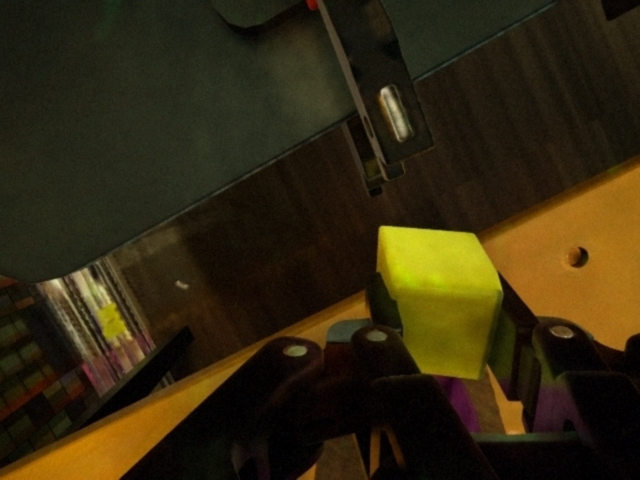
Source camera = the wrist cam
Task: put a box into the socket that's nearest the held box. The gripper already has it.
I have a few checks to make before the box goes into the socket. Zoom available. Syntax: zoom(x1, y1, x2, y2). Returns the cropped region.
zoom(240, 140, 560, 460)
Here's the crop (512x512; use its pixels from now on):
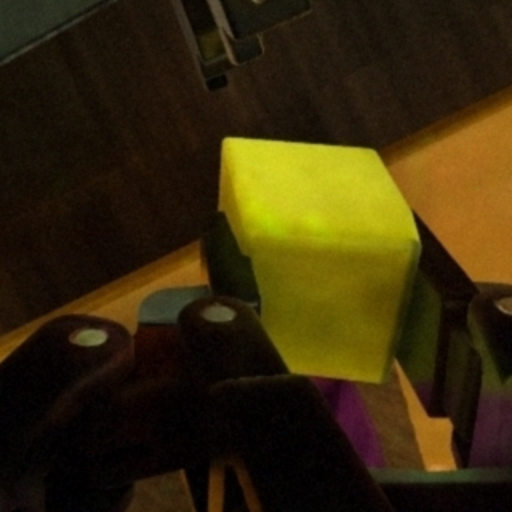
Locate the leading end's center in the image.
[294, 323]
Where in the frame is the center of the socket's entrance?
[287, 412]
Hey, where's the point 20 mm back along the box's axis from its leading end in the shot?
[305, 247]
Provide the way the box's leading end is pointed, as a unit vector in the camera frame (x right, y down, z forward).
[0.01, 0.82, 0.58]
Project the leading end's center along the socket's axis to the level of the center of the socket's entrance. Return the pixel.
[287, 418]
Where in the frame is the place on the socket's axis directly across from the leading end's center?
[295, 317]
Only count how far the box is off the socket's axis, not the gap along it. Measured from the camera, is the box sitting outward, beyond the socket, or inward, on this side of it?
Inward
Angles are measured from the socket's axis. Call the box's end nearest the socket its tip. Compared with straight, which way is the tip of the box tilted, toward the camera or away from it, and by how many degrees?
Away from the camera, 8°
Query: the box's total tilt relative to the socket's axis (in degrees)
8 deg
